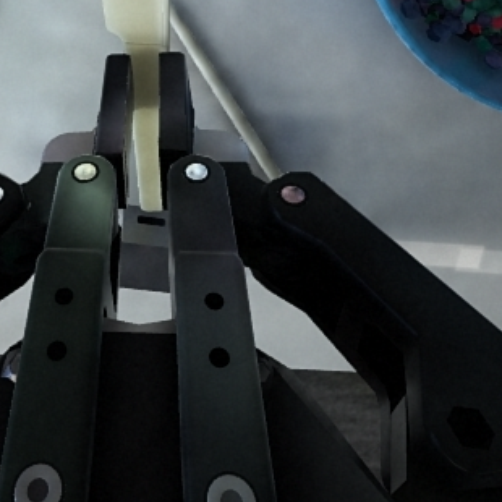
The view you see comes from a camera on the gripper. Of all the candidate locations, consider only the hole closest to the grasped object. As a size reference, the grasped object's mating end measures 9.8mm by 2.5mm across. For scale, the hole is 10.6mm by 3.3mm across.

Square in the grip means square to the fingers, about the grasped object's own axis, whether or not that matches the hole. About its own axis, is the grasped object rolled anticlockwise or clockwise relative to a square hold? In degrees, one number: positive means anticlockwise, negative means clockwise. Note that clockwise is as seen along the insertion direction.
1.8
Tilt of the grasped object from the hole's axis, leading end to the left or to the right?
right
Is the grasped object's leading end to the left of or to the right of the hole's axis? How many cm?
0.08 cm left
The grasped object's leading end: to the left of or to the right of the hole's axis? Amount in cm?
0.08 cm left
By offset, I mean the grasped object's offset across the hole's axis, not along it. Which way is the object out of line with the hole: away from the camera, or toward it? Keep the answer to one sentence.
It is out of line away from the camera.
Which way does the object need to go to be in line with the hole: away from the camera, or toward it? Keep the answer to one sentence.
It needs to go toward the camera.
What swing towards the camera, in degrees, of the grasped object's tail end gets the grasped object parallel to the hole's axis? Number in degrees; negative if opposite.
-4.3
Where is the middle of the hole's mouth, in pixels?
(151, 221)
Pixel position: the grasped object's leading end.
(153, 209)
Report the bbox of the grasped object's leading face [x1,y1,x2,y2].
[141, 205, 165, 212]
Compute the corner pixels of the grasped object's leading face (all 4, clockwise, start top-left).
(141, 206), (164, 205), (165, 211), (141, 212)
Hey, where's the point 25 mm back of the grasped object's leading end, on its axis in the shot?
(151, 169)
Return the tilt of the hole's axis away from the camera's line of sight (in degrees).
32.3
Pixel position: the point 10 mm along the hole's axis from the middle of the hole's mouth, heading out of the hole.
(156, 206)
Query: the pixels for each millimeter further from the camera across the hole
2.3
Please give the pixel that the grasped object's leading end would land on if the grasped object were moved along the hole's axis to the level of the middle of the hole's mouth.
(151, 214)
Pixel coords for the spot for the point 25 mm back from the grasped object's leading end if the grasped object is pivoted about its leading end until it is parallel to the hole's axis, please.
(167, 169)
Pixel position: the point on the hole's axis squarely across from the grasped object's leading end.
(153, 215)
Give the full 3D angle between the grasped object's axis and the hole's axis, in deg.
11.9
